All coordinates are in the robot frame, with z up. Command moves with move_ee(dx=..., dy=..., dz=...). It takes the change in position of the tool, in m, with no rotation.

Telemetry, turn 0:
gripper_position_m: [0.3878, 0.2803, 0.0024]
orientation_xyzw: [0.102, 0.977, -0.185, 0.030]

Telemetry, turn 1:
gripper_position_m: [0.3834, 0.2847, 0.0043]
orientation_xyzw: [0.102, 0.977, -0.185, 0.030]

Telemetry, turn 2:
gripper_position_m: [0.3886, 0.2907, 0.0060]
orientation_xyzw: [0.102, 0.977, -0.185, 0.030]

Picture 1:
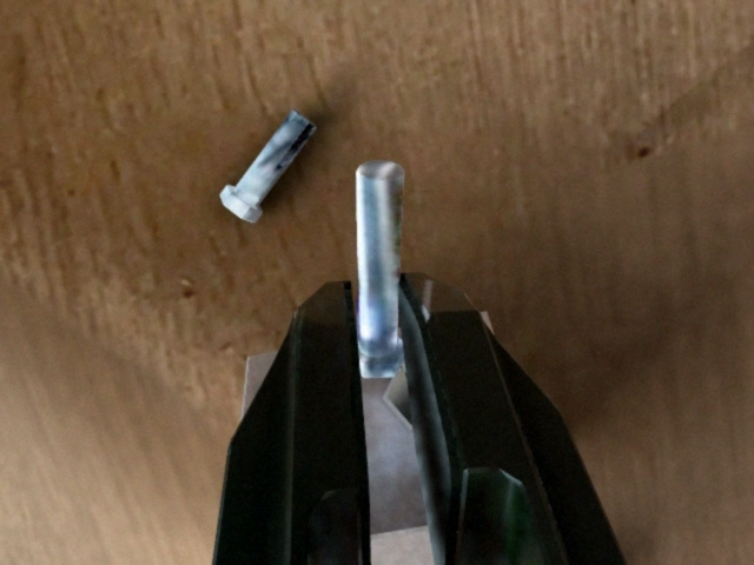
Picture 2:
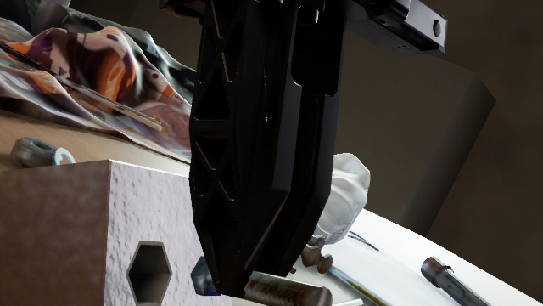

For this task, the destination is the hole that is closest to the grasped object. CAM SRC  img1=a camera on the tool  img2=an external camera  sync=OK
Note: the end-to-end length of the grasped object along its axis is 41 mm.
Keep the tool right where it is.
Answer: move_ee(dx=0.0000, dy=0.0000, dz=0.0000)
